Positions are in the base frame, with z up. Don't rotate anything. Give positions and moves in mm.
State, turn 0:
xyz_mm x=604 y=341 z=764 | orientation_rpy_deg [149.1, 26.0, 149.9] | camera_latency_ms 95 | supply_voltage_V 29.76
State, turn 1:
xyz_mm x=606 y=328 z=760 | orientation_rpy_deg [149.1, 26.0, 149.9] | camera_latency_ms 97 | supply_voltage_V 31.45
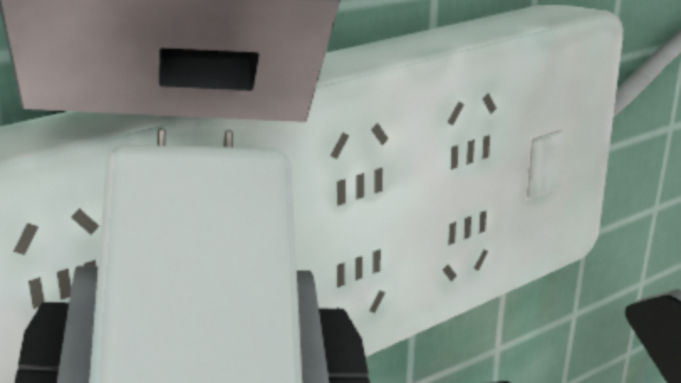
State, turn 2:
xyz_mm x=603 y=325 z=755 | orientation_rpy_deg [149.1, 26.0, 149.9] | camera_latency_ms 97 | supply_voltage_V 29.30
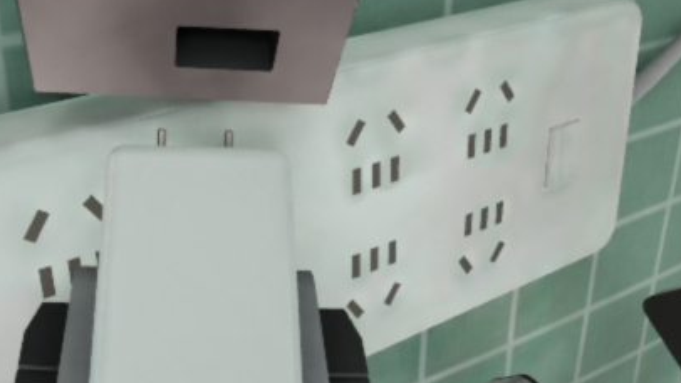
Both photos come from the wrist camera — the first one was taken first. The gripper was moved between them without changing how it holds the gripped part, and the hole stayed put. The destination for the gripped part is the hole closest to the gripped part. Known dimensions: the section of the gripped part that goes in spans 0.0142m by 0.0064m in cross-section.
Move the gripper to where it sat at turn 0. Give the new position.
x=604 y=341 z=764
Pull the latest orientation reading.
[149.1, 26.0, 149.9]
